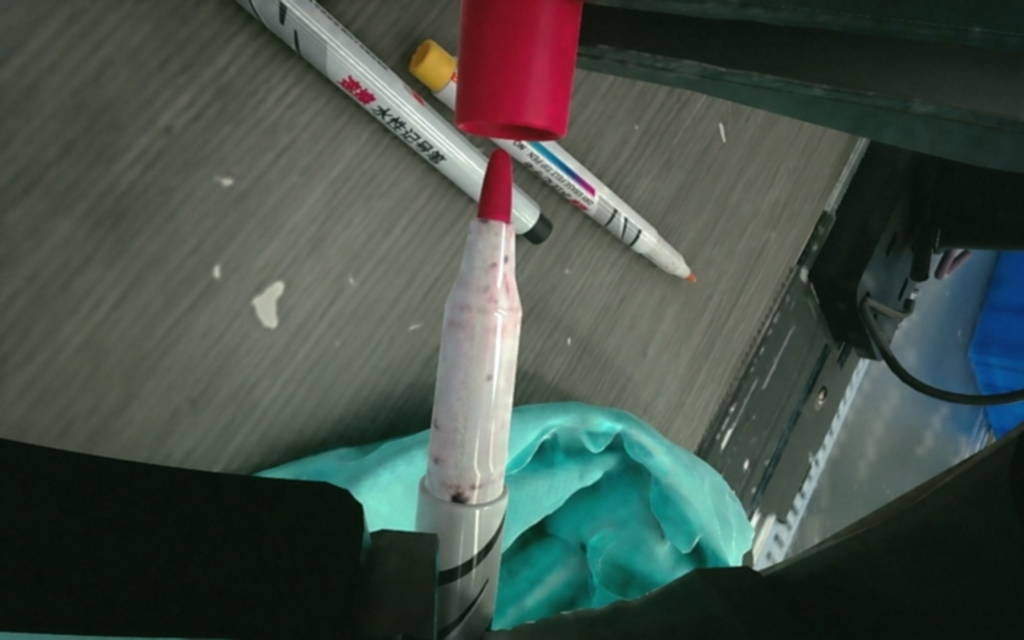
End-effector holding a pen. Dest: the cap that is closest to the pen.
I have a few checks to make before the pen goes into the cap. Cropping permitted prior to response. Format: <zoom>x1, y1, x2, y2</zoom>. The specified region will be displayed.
<zoom>270, 0, 670, 400</zoom>
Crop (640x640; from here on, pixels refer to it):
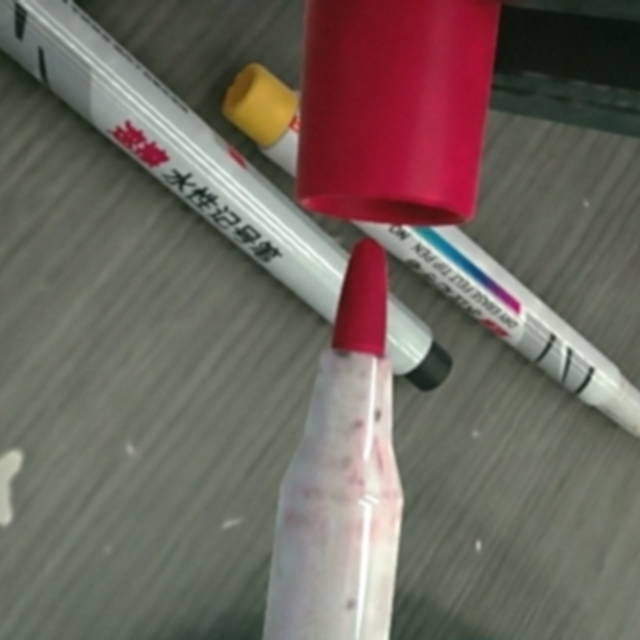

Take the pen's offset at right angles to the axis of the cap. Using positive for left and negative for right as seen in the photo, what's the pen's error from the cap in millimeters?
+0.7 mm

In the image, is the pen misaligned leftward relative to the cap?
Yes

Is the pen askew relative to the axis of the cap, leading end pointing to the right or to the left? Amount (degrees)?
Right, 1°
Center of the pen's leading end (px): (370, 238)
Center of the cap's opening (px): (383, 212)
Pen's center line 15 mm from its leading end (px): (344, 475)
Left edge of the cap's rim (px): (307, 204)
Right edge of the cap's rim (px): (459, 220)
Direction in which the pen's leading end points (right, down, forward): [0.12, -0.98, -0.17]
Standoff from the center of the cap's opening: 1.4 mm
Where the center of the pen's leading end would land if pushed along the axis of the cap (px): (372, 215)
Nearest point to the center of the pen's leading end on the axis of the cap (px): (381, 235)
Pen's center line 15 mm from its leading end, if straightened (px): (348, 475)
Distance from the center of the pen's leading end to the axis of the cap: 2.0 mm
